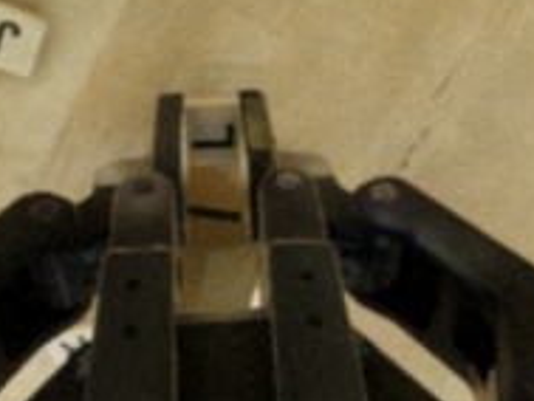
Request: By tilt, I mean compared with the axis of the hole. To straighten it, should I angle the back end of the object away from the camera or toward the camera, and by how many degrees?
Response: Away from the camera, 8 degrees
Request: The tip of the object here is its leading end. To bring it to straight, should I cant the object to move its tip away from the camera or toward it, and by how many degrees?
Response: Tip toward the camera, 8°
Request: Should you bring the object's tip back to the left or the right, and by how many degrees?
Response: The left, 12°
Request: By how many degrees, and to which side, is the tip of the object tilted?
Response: 12° to the right
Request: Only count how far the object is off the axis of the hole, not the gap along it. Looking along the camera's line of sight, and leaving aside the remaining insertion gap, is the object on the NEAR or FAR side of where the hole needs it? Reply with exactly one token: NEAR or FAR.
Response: FAR
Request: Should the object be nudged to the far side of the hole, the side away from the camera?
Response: No
